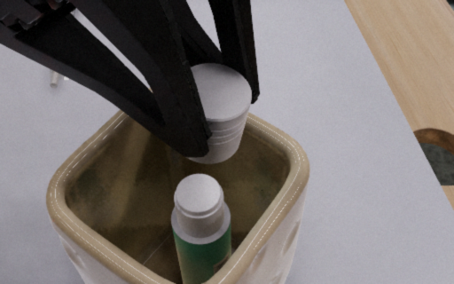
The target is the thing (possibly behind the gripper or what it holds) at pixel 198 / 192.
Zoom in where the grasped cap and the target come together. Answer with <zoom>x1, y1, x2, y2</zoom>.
<zoom>80, 40, 310, 270</zoom>
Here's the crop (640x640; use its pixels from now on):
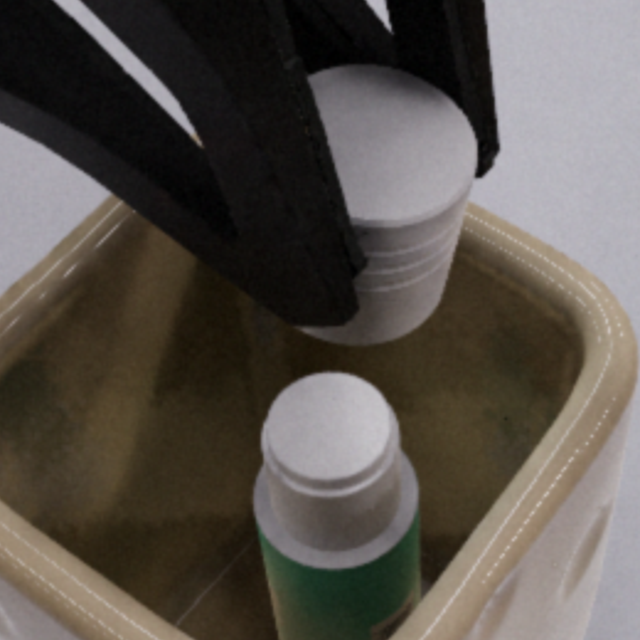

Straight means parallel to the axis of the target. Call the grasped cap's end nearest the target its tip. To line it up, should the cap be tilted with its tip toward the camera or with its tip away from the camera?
Tilt it 2.4° with its tip toward the camera.

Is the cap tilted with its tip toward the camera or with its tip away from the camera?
It's tilted 2.4° with its tip away from the camera.

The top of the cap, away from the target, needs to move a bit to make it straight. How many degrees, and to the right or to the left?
7.8° to the left

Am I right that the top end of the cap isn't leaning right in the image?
No

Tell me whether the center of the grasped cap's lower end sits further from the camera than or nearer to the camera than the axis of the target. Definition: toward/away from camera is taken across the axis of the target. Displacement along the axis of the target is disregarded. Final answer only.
further

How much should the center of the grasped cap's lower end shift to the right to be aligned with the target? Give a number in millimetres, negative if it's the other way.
-5

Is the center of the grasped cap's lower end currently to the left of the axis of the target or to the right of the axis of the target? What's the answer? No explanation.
right
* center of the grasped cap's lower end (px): [351, 266]
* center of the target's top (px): [329, 424]
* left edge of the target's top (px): [264, 429]
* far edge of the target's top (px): [325, 370]
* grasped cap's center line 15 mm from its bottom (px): [363, 194]
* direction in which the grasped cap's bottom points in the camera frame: [-0.13, 0.59, 0.80]

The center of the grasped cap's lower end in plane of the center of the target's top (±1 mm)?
no
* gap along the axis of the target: 20 mm
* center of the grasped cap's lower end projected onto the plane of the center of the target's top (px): [357, 354]
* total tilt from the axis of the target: 8.1°
